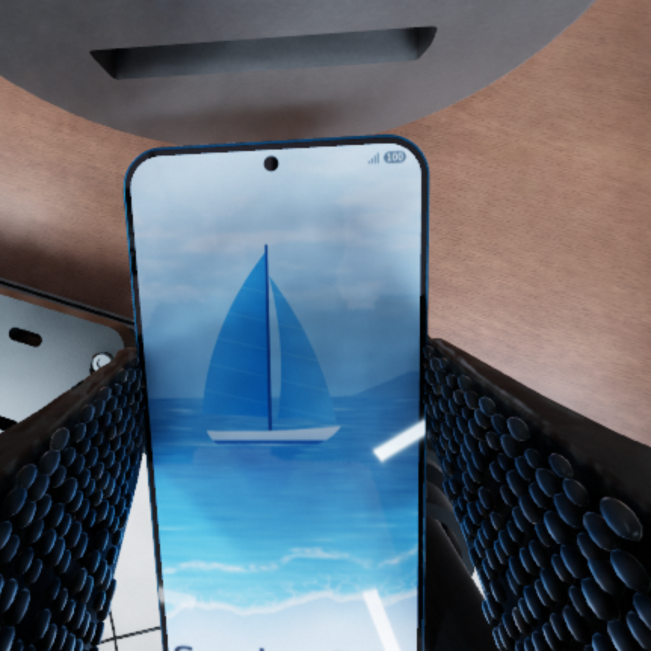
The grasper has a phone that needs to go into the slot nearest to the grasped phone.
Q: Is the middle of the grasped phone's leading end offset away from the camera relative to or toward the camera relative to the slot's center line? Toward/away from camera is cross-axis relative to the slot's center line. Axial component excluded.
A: Away

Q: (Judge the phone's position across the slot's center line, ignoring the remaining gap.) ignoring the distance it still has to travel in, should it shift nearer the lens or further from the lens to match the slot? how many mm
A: nearer the lens, 2.5 mm

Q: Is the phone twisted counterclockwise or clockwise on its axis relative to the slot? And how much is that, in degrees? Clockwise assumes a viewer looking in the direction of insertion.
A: Clockwise, 0.6°

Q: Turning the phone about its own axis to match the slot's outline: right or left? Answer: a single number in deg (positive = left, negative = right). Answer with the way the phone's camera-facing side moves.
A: 0.6

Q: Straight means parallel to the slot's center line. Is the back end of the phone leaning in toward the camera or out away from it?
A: away

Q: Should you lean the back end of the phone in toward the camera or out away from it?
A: toward

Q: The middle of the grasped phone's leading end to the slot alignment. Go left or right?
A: Left

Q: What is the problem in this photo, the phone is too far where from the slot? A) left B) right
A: B

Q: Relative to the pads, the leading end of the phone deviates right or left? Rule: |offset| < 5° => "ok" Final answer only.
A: ok
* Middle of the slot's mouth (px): (260, 55)
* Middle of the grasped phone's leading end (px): (275, 141)
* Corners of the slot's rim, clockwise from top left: (86, 50), (442, 25), (420, 60), (114, 80)
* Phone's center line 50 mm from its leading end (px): (279, 334)
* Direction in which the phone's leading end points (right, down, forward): [-0.03, -0.99, -0.11]
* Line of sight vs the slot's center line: 58.2°
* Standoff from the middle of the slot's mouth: 20.4 mm
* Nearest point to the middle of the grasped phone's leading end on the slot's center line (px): (262, 138)
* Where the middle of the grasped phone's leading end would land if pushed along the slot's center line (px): (273, 61)
